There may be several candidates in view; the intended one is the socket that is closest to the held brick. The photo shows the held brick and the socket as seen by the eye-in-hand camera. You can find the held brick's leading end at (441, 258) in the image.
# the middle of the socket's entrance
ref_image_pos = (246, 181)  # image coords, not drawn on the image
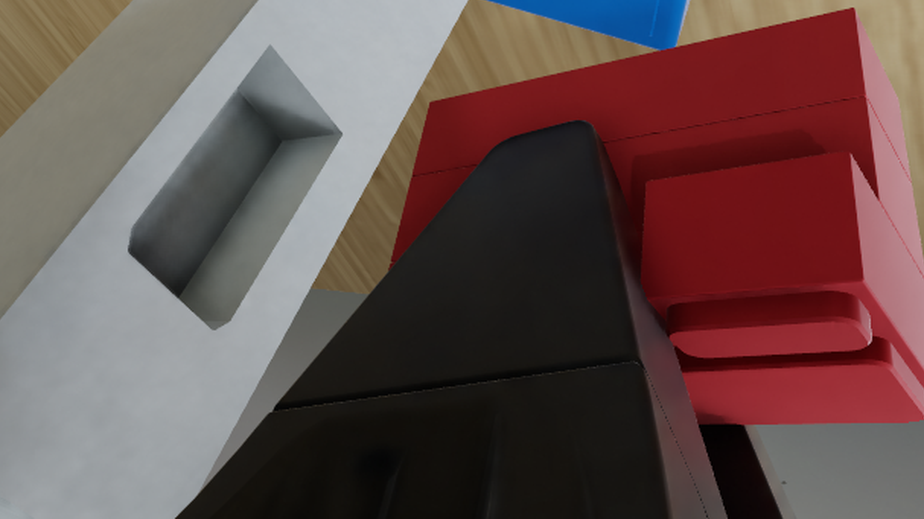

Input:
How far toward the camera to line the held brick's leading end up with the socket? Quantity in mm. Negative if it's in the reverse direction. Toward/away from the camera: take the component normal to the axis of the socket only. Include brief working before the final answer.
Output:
Leading end at (441, 258), socket at (246, 181)
Gap along the axis ≈ 35.5 mm
Pushed straight in, it lands at (223, 263)
Its miss has a component of 20.6 px toward the camera
Scale that way ≈ 6.17 px/mm
Offset = 20.6 / 6.17 = 3.3 mm
Answer: -3.3

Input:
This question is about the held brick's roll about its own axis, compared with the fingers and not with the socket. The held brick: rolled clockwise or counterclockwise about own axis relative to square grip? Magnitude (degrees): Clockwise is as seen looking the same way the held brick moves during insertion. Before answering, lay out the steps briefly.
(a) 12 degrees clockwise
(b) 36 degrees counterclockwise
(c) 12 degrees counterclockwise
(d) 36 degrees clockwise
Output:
Across its leading end, its midline runs from (410, 409) to (467, 136)
Square in the fingers, that would run from (392, 395) to (480, 150)
So it's rolled about 12° counterclockwise
Answer: c

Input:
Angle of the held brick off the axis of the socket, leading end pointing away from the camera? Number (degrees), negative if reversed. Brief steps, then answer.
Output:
Leading end at (441, 258)
30 mm back along its center line: (700, 226)
If it were straight, that would be at (699, 252)
The difference has a component of 4.5 px away from the camera
At about 4.18 px/mm, that's 4.5 / 4.18 = 1.1 mm
Its rear end leans asin(1.1 / 30) = 2° that way, so its leading end points toward the camera
Answer: -2

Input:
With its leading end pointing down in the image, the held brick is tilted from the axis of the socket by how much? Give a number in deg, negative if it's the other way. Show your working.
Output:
Leading end at (441, 258)
30 mm back along its center line: (700, 226)
If it were straight, that would be at (699, 252)
The difference has a component of 25.5 px up in the image
At about 11.28 px/mm, that's 25.5 / 11.28 = 2.3 mm
Its rear end leans asin(2.3 / 30) = 4° that way, so its leading end points down in the image
Answer: +4

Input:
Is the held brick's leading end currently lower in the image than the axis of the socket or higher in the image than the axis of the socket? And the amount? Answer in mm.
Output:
lower, 10.3 mm

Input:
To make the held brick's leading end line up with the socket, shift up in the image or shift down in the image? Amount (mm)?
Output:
up, 10.3 mm

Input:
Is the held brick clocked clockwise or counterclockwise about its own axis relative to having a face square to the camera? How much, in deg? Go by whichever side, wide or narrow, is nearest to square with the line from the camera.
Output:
clockwise, 28 degrees

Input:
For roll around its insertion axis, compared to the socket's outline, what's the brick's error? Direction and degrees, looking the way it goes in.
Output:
Counterclockwise 12°

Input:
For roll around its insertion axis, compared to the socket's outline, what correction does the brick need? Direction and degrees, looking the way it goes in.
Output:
Clockwise 12°

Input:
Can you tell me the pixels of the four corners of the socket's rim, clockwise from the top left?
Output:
(270, 43), (343, 133), (220, 337), (119, 244)

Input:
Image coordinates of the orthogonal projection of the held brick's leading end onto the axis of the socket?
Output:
(457, 162)
